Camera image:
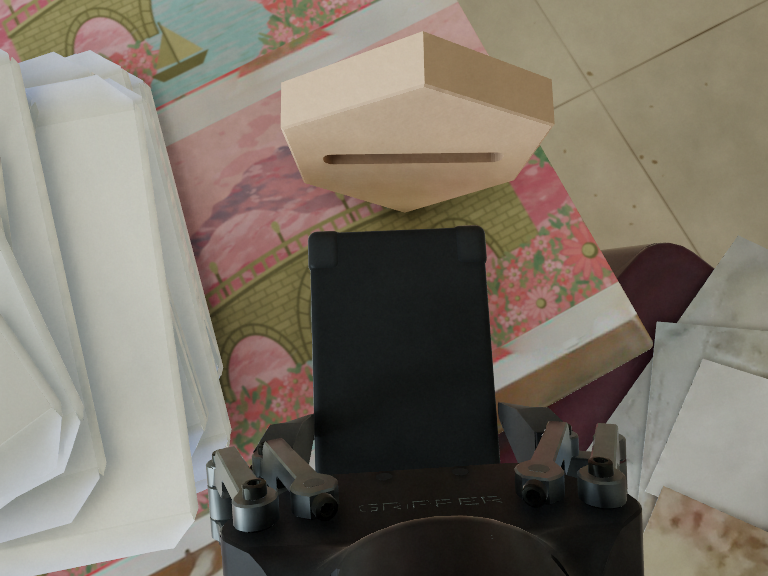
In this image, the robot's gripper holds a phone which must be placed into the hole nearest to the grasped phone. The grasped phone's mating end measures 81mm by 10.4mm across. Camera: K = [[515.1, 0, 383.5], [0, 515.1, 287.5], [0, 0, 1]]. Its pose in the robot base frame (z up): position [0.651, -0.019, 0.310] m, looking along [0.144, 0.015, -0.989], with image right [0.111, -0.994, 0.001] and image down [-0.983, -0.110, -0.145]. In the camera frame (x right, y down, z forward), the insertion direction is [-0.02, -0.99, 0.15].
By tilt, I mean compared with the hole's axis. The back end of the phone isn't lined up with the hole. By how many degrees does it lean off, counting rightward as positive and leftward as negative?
+1.8°
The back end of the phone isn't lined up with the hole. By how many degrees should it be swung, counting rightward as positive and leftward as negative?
-1.8°
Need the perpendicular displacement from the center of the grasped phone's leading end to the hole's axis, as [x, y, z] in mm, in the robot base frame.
[1.0, -8.2, 6.6]
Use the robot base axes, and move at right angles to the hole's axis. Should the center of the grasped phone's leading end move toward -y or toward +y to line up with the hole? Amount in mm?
8.2 mm -y
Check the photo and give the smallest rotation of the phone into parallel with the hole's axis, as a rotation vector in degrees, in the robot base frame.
[0, 0, -2]
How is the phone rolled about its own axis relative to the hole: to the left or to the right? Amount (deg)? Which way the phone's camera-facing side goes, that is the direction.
0.3° right
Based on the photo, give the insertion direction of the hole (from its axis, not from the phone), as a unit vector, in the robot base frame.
[0.99, 0.13, 0.00]
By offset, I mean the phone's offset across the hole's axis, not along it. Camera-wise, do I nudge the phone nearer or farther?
nearer
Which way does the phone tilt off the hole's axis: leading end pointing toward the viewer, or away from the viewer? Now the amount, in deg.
0.2° away
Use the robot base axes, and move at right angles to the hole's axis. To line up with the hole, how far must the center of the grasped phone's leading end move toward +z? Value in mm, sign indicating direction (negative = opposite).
+6.6
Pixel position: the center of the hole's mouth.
(413, 158)
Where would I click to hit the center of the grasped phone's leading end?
(395, 228)
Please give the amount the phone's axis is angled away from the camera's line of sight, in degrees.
74.9
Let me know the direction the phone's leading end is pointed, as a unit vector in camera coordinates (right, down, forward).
[-0.05, -0.99, 0.15]
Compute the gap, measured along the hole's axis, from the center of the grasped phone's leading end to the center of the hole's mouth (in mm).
31.0
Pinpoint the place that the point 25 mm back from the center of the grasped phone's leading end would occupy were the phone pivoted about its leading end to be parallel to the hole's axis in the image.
(397, 282)
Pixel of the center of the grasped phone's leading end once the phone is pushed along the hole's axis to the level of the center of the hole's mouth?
(394, 164)
